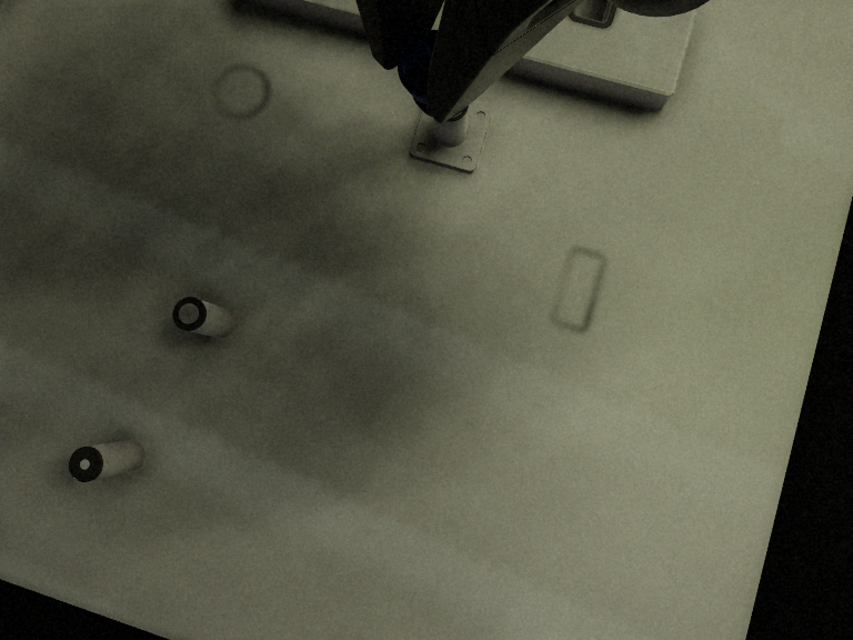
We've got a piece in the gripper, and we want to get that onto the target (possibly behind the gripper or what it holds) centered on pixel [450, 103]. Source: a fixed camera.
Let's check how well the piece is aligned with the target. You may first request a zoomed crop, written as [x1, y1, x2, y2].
[350, 0, 540, 190]
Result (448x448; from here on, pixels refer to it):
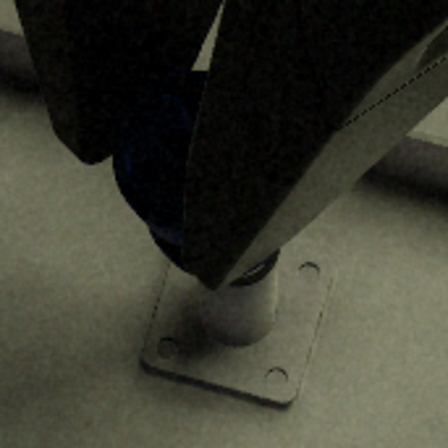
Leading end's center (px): (224, 204)
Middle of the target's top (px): (237, 243)
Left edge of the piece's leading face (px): (151, 212)
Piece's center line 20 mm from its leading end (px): (169, 125)
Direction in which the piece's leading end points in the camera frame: [0.25, -0.05, 0.97]
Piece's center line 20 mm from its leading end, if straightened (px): (220, 80)
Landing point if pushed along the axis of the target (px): (225, 230)
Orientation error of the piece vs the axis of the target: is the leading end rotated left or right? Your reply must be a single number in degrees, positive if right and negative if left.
12.2
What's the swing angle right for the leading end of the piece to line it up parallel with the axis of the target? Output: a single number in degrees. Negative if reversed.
-12.2
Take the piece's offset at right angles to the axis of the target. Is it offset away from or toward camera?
Away
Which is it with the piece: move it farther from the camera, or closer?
Move it closer to the camera, 1 mm.
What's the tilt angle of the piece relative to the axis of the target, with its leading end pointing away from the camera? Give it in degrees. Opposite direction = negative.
9.6
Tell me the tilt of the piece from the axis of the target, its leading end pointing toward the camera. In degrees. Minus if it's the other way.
-9.6
